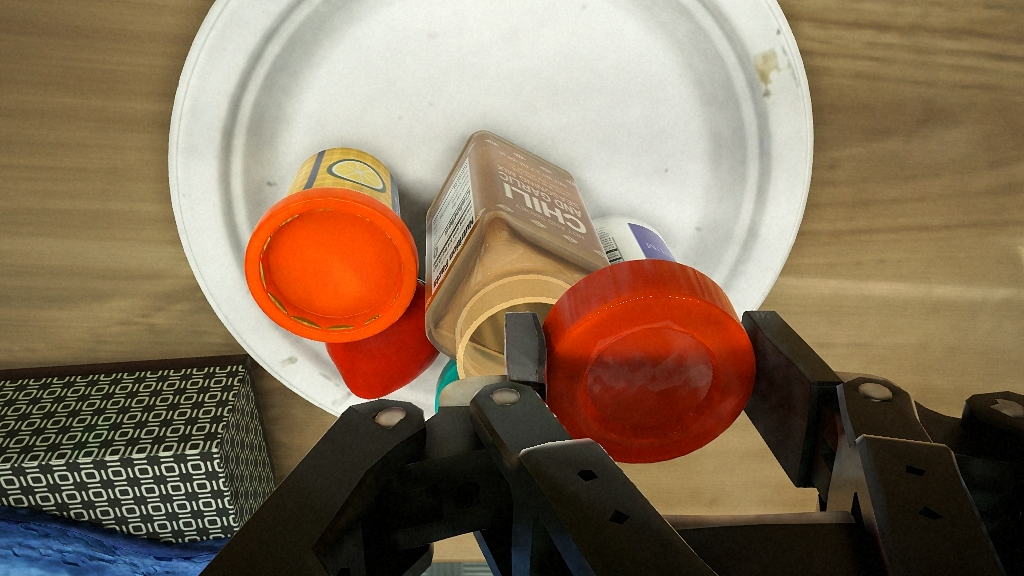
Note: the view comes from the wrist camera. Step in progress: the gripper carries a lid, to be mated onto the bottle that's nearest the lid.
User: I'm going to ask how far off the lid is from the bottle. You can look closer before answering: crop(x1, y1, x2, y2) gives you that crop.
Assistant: crop(360, 76, 860, 576)
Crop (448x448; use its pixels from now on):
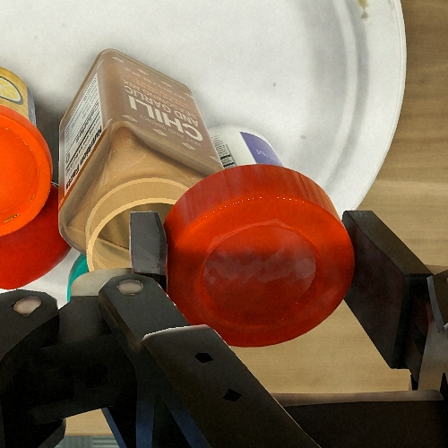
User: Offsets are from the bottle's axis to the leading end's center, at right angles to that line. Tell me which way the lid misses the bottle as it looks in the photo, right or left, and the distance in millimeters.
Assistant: Right, 24.7 millimeters
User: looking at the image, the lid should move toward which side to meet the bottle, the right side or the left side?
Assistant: the left side
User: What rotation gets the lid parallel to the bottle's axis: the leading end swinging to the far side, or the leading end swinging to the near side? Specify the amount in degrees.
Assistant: Near side, 1°
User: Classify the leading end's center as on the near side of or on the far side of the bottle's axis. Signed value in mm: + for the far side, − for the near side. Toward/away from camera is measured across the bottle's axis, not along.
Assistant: -9.3
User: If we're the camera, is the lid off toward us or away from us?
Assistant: toward us
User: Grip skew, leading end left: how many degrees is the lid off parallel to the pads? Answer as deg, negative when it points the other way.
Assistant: 1
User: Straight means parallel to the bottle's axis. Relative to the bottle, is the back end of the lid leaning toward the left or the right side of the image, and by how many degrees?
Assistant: Toward the left side, 3 degrees
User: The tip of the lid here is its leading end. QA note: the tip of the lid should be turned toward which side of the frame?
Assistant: Left
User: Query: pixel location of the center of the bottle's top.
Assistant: [153, 254]
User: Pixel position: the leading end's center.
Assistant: [249, 242]
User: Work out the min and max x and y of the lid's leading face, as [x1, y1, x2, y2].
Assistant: [159, 163, 338, 312]
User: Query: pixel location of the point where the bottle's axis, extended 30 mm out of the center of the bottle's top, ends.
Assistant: [167, 326]
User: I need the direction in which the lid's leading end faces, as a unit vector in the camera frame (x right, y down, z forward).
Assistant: [-0.04, -0.49, 0.87]
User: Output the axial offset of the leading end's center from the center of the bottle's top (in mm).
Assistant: 19.6 mm
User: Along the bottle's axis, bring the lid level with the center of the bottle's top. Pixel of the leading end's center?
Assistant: [231, 201]
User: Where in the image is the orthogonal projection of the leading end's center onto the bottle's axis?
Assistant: [162, 299]
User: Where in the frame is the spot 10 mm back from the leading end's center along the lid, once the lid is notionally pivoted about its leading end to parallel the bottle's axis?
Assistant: [259, 267]
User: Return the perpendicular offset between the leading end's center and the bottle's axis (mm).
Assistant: 26.4 mm
